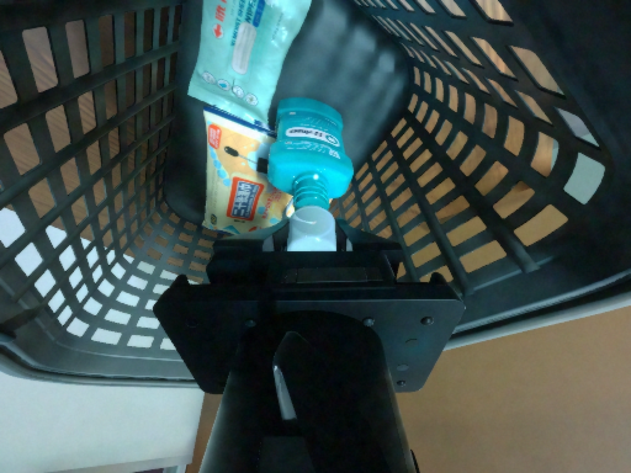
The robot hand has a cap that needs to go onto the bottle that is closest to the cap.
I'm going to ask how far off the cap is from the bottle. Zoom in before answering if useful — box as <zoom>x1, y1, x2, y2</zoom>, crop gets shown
<zoom>290, 150, 420, 280</zoom>
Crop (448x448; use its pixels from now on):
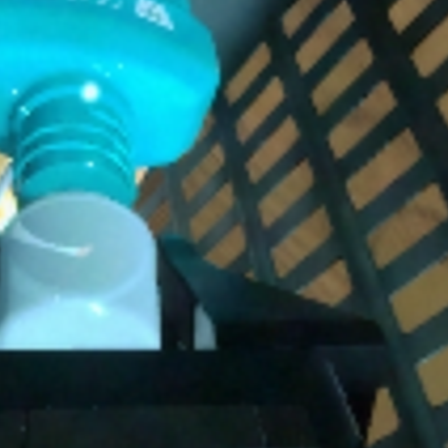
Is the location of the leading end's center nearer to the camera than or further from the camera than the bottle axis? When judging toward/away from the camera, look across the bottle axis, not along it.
Further
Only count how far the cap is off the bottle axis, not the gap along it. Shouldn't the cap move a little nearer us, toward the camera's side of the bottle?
Yes
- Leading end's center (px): (75, 243)
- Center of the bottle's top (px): (74, 210)
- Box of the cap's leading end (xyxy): [7, 191, 144, 289]
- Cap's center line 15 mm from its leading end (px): (75, 295)
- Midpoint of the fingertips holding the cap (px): (76, 263)
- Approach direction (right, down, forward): [-0.03, -0.78, 0.63]
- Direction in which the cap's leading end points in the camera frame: [-0.01, -0.75, 0.66]
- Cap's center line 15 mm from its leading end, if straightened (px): (77, 296)
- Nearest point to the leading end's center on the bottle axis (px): (74, 235)
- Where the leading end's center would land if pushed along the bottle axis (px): (75, 218)
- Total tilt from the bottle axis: 3°
